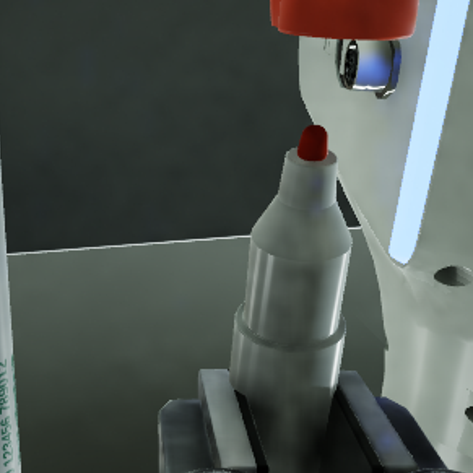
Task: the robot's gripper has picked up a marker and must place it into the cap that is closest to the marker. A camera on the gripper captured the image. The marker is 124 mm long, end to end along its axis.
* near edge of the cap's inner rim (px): (344, 38)
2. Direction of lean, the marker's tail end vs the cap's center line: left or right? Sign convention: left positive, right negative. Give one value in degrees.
2.5
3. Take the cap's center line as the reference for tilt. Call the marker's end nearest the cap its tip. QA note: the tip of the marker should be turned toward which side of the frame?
Left
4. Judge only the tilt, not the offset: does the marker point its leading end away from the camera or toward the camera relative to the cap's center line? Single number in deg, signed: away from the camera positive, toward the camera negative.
-10.6
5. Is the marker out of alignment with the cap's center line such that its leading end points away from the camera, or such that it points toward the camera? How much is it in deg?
toward, 10.6°
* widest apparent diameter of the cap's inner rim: 119 px
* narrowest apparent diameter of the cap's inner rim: 12 px
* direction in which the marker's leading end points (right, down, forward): [0.02, -0.75, -0.66]
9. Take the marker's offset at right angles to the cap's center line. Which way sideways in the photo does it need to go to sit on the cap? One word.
right
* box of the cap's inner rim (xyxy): [285, 25, 404, 38]
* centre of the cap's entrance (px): (344, 31)
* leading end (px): (315, 126)
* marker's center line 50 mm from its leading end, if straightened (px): (287, 453)
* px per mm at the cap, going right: 8.2
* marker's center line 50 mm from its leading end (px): (277, 420)
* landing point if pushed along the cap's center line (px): (324, 29)
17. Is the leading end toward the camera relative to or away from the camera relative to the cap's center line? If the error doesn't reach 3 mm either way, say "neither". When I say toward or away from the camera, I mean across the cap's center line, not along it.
neither
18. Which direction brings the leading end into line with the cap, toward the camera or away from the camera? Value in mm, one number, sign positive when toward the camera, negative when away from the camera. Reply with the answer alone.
1
